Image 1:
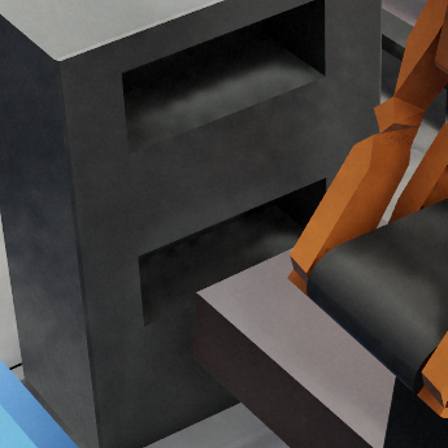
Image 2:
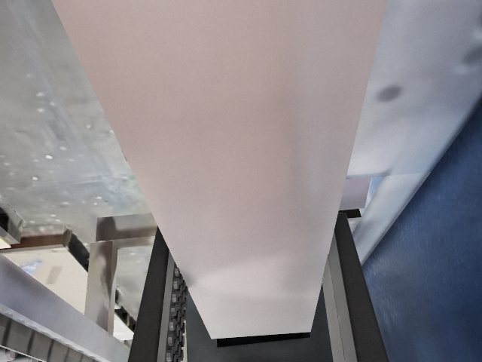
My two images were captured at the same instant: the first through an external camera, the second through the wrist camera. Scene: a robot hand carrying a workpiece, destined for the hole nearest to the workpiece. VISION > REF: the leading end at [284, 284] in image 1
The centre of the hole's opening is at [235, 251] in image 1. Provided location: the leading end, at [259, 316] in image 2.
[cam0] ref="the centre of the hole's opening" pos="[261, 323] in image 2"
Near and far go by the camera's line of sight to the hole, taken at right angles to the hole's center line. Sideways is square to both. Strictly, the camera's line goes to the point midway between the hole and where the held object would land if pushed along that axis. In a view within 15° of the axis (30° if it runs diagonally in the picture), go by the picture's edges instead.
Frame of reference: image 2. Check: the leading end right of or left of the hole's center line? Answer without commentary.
Left
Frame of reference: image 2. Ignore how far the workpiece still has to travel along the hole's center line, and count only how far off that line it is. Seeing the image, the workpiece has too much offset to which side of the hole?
The left
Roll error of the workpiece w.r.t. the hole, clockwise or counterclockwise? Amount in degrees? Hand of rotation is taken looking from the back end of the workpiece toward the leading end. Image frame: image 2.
Clockwise, 3°
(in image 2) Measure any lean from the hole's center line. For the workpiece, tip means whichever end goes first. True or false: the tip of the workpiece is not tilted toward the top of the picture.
True
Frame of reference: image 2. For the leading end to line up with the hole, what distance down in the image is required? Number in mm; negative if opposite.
0
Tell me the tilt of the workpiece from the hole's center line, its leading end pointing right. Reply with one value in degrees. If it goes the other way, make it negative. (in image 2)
5
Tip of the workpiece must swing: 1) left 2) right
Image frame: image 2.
1
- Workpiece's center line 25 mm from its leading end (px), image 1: [367, 353]
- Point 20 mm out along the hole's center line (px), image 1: [291, 300]
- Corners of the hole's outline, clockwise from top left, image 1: [137, 256], [326, 177], [326, 247], [144, 326]
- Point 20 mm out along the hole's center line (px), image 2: [264, 313]
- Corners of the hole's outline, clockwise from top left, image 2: [213, 309], [303, 300], [310, 337], [216, 347]
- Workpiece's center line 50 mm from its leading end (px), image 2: [254, 273]
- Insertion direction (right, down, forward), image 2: [-0.02, 0.52, 0.85]
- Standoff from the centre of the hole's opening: 15 mm
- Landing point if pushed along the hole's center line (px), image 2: [257, 323]
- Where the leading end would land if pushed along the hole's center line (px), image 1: [243, 248]
